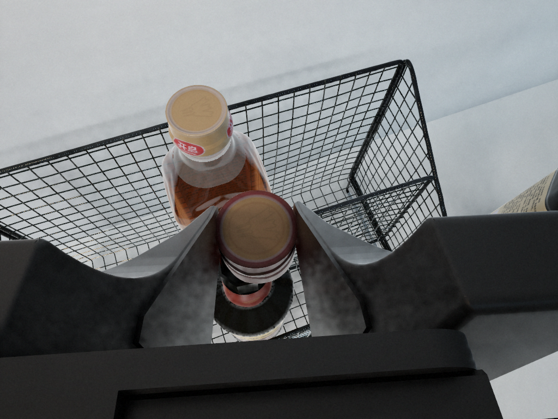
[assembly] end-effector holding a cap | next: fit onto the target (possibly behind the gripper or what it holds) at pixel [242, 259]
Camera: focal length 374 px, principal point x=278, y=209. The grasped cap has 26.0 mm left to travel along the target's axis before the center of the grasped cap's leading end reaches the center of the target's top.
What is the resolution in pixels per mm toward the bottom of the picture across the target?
2.0
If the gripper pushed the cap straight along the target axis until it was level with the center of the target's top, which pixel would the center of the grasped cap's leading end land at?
x=259, y=263
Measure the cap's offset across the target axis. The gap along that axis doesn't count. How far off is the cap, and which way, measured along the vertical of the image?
1.6 mm toward the bottom
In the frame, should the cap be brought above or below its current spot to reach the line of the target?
Above
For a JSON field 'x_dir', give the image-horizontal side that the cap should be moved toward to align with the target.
left
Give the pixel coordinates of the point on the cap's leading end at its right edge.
x=295, y=248
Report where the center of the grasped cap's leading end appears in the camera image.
x=258, y=248
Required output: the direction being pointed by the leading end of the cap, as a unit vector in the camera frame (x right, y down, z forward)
[-0.01, 0.42, 0.91]
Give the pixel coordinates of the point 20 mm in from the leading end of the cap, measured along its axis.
x=256, y=231
